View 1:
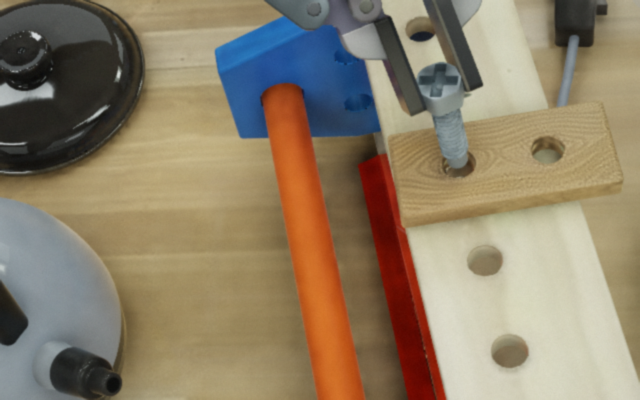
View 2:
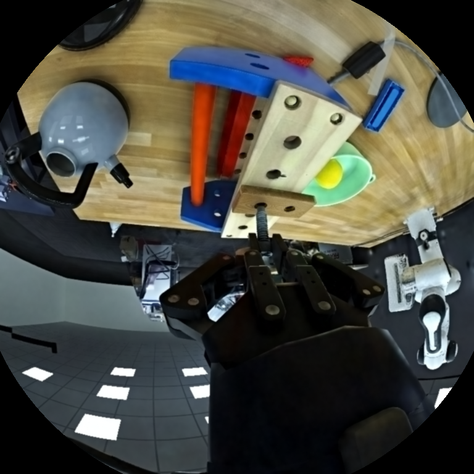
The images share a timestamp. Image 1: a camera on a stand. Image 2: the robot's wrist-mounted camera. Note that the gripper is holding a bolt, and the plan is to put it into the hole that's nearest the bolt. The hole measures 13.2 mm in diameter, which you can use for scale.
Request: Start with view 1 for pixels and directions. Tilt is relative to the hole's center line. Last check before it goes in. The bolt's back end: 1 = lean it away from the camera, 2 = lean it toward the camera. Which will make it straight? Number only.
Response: 2
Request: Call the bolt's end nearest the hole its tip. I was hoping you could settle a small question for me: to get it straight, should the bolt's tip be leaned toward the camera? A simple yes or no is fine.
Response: No
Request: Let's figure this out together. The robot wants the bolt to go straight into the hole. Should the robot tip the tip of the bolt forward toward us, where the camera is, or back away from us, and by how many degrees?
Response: Back away from us, 2 degrees.
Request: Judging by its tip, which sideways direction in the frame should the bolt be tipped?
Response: Left
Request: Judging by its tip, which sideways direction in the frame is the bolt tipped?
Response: Right
